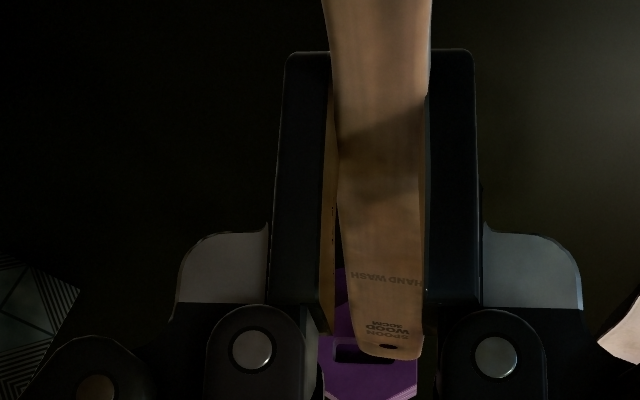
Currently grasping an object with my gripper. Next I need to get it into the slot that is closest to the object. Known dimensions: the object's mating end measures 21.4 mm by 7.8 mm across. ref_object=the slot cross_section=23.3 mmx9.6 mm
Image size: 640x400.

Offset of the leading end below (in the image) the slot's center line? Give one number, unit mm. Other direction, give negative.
2.4

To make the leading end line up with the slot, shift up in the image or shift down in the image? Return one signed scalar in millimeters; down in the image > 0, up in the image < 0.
-2.4

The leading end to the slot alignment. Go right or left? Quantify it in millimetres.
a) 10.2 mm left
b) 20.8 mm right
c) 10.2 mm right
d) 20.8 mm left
a

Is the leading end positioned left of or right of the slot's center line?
right

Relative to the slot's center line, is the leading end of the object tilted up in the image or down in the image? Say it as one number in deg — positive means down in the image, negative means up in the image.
0

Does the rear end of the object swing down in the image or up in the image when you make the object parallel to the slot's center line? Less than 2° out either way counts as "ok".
ok

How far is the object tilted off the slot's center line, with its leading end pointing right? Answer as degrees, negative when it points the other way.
-1

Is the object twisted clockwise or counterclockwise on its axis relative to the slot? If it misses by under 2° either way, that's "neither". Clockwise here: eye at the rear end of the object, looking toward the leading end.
clockwise

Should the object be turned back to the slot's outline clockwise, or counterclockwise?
counterclockwise

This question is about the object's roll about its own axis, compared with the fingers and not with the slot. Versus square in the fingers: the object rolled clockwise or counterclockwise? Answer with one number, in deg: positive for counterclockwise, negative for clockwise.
-6
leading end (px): (390, 348)
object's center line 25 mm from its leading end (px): (389, 332)
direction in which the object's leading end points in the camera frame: [0.10, 0.39, 0.91]

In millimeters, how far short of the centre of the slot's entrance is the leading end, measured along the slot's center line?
Can't tell exactly from nearly end-on: about 0 to 25 mm. A look from the side would help.
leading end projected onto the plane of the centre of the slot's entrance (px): (391, 356)
